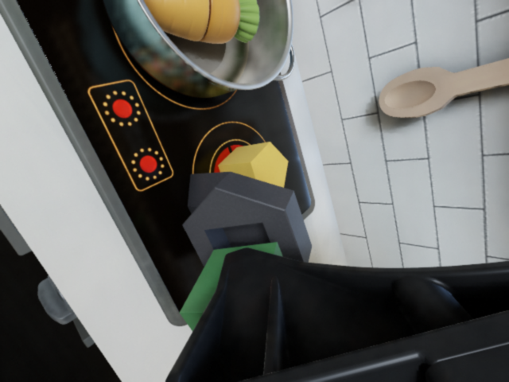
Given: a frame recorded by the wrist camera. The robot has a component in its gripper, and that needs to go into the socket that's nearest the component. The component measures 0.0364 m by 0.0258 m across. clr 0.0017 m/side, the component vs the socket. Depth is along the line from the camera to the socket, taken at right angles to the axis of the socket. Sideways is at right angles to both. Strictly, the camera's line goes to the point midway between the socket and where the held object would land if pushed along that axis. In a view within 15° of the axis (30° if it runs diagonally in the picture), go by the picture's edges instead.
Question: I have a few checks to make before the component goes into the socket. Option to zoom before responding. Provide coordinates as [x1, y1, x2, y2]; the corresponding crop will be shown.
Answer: [180, 160, 400, 380]
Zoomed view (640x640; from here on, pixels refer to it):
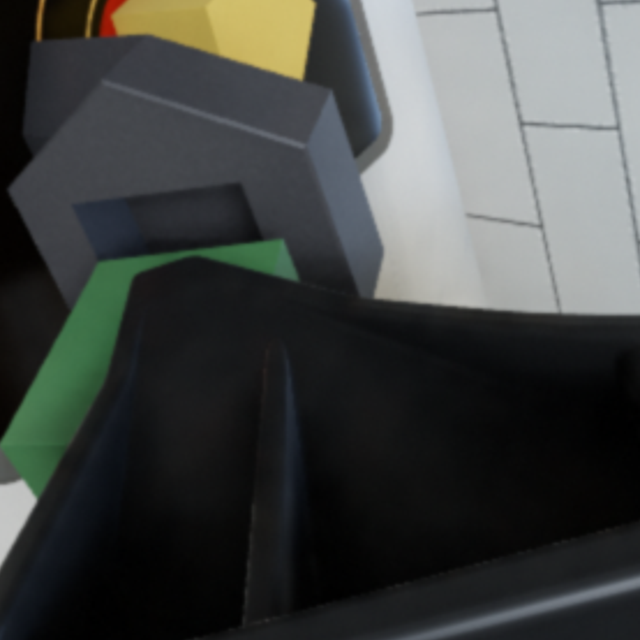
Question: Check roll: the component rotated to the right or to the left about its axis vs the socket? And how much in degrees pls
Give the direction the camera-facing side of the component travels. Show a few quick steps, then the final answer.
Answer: Across its leading end, its midline runs from (126, 312) to (306, 296)
Matched to the socket, that would run from (126, 313) to (305, 295)
So it's rolled about 1° to the right
Answer: 1 degree right
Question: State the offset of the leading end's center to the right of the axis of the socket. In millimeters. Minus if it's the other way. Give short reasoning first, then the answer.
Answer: Leading end at (211, 304), socket at (177, 253)
Gap along the axis ≈ 14.0 mm
Pushed straight in, it lands at (235, 256)
Its miss has a component of 52.8 px to the right
Scale that way ≈ 4.99 px/mm
Offset = 52.8 / 4.99 = 10.6 mm
Answer: +10.6
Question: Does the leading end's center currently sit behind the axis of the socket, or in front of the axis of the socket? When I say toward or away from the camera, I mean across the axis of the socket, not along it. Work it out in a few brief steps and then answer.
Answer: Leading end at (211, 304), socket at (177, 253)
Gap along the axis ≈ 14.0 mm
Pushed straight in, it lands at (235, 256)
Its miss has a component of 26.1 px toward the viewer
Scale that way ≈ 3.61 px/mm
Offset = 26.1 / 3.61 = 7.2 mm
Answer: In front
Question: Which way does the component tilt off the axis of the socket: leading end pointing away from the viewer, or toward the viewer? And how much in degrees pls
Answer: 0 degrees
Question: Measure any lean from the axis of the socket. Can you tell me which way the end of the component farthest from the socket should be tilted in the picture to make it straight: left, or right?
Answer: Left
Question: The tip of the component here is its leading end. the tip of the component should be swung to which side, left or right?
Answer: right
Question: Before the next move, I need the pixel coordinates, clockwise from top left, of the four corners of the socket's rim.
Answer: (70, 204), (240, 182), (288, 304), (124, 312)
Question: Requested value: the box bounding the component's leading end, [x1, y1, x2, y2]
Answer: [98, 238, 327, 360]
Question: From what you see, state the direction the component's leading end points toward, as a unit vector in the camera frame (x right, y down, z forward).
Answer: [0.25, -0.50, 0.83]
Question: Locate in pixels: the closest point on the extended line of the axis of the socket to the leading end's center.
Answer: (149, 299)
